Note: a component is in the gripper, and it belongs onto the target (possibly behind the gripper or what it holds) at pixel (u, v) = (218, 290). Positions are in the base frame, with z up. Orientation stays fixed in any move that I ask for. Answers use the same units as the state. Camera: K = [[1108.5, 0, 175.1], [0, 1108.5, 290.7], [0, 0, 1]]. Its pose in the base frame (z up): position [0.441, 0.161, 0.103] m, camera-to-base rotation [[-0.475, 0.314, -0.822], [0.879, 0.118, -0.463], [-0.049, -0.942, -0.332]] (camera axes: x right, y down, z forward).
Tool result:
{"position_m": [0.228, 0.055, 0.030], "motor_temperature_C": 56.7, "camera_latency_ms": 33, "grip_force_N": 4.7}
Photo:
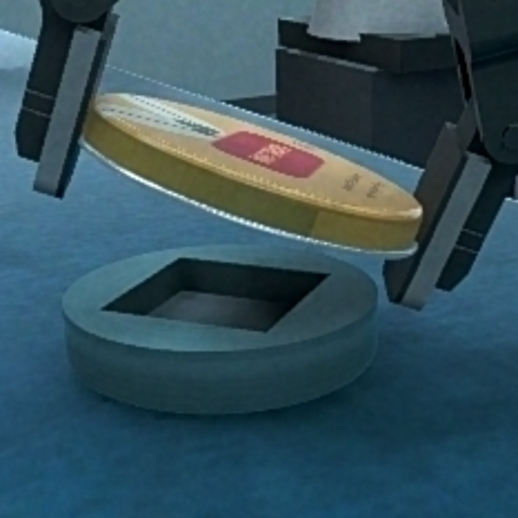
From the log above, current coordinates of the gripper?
[0.228, 0.055, 0.030]
